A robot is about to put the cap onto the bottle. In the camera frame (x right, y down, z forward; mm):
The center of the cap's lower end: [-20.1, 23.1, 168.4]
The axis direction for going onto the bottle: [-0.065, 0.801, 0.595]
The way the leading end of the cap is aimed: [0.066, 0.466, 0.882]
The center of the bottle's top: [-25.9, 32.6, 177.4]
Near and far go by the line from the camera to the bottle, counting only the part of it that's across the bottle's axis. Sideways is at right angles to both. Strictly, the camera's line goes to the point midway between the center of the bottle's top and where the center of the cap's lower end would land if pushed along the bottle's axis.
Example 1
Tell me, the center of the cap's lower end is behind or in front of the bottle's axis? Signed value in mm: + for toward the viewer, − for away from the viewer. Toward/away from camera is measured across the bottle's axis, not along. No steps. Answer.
2.1

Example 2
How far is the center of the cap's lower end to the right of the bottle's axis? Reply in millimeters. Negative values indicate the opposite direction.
4.7

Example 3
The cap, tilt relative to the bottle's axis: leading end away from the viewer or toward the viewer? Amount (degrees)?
25° away

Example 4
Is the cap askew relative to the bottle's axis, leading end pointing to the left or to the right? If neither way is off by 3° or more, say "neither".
Right
